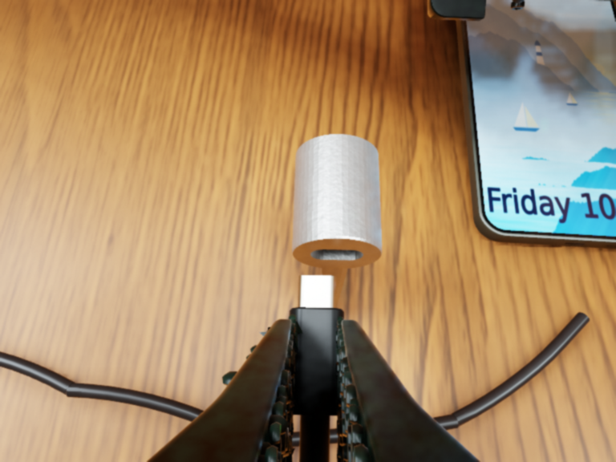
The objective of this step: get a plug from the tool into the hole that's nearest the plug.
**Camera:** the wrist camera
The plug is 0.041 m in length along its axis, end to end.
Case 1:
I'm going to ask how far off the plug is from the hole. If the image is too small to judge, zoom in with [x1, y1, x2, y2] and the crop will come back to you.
[70, 92, 440, 462]
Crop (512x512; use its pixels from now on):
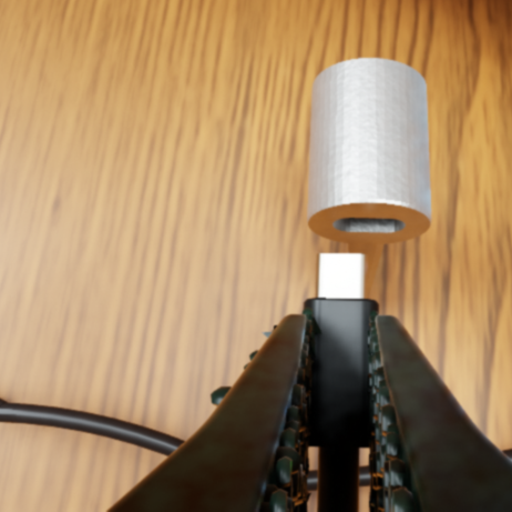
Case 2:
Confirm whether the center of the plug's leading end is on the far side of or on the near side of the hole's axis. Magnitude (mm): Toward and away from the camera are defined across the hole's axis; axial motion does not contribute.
Near side, 7.3 mm
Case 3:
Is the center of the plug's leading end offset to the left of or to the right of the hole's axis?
Left
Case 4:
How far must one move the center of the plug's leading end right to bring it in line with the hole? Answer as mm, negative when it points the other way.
4.5
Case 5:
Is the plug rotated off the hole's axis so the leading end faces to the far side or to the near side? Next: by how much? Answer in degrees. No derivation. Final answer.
Near side, 4°
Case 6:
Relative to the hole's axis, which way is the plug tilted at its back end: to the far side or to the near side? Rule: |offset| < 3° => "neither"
Far side
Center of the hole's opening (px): (368, 225)
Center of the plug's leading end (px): (341, 254)
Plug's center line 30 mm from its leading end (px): (338, 453)
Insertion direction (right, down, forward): [0.02, -0.92, 0.39]
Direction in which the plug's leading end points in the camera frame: [0.02, -0.95, 0.32]
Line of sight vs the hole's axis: 70°
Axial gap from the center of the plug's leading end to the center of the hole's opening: 7.8 mm
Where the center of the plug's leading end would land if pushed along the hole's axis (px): (342, 210)
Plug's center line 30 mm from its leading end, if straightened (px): (338, 454)
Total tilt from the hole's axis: 4°
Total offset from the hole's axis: 8.6 mm
